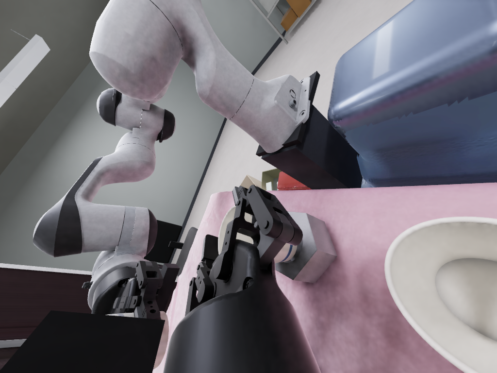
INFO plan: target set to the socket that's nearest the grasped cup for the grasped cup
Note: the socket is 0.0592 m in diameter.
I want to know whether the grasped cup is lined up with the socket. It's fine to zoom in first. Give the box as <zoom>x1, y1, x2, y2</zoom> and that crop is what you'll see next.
<zoom>200, 160, 320, 280</zoom>
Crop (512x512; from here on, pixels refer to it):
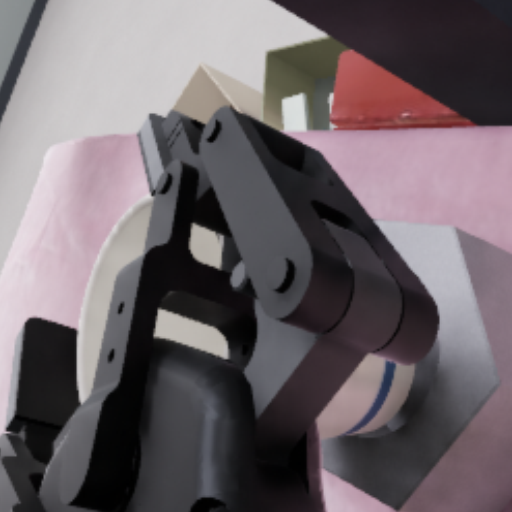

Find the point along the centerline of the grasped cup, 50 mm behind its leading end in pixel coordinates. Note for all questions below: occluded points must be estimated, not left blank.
(239, 333)

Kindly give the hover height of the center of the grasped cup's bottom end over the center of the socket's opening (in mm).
6.7 mm

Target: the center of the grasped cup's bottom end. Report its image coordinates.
(350, 348)

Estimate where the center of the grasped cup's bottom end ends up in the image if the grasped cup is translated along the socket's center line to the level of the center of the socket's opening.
(364, 352)

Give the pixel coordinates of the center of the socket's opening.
(366, 342)

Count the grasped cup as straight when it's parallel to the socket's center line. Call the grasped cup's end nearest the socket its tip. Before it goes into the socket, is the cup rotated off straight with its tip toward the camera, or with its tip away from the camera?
It's rotated with its tip away from the camera.

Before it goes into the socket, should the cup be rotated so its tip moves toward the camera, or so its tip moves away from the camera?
It should be rotated so its tip moves toward the camera.

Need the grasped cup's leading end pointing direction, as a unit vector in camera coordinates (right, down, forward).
[0.78, 0.29, 0.56]

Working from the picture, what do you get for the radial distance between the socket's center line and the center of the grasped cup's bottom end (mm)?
3.5 mm
